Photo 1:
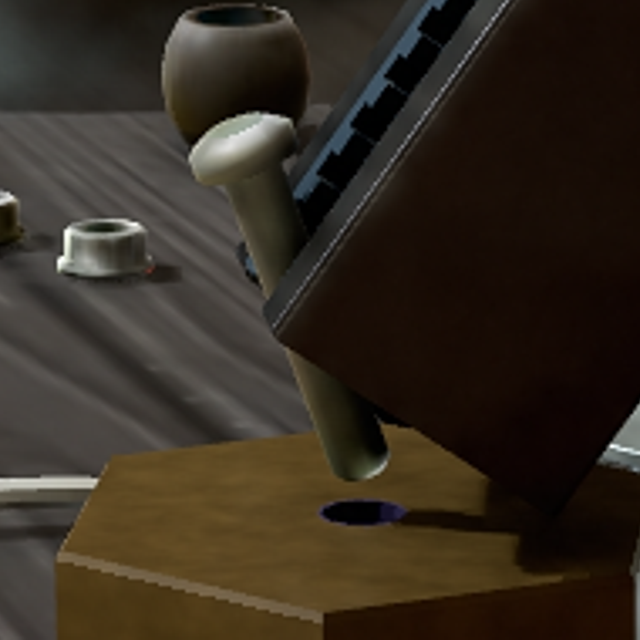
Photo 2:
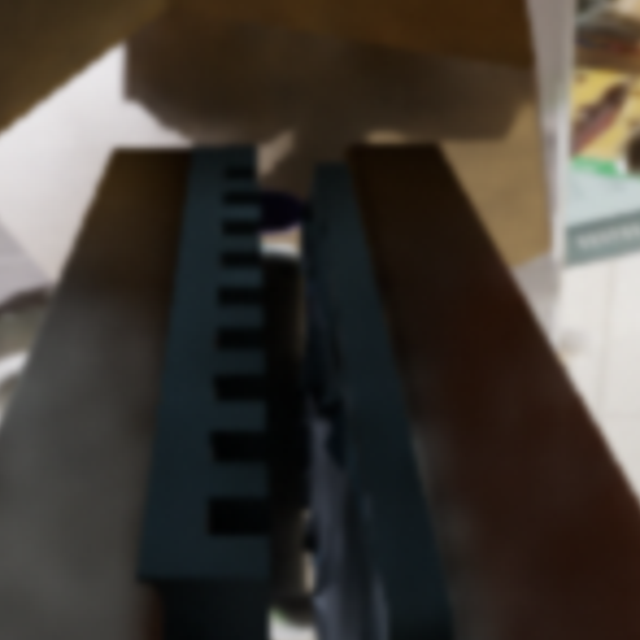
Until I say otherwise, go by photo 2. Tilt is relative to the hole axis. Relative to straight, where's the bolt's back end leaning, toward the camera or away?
It's leaning away from the camera.

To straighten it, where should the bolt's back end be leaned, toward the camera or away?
It should be leaned toward the camera.
